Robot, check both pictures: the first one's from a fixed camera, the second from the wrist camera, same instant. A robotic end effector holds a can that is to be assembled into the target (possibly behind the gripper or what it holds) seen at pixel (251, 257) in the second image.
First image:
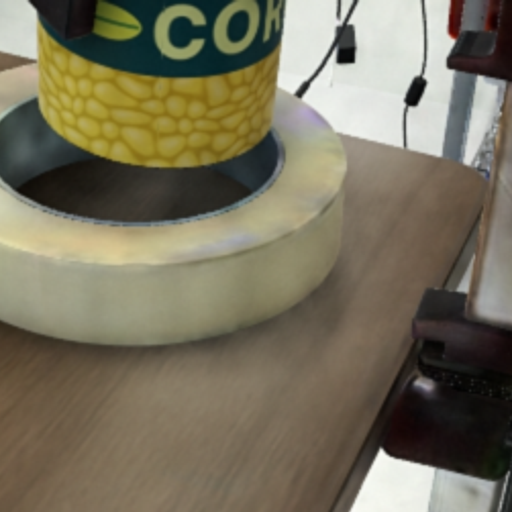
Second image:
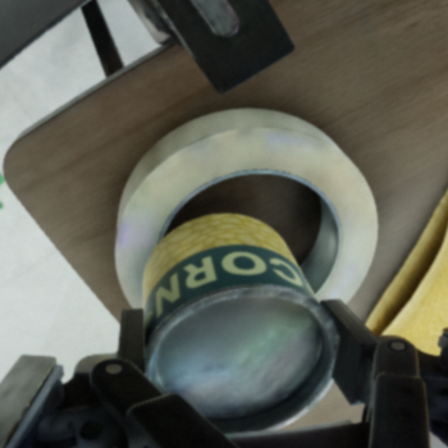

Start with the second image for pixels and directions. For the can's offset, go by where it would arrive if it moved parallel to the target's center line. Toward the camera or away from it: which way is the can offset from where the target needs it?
Away
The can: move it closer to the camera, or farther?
Closer
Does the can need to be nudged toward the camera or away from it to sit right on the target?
Toward it
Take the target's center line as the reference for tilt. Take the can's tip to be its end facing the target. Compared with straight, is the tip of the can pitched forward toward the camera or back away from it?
The tip is pitched back away from the camera.
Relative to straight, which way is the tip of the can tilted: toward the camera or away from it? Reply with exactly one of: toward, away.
away
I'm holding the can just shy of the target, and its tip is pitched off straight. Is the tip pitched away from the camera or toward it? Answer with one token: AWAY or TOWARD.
AWAY
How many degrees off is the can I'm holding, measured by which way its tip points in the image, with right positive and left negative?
-1.8°
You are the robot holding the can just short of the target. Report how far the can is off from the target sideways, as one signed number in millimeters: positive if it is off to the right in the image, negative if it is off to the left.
-15.7 mm
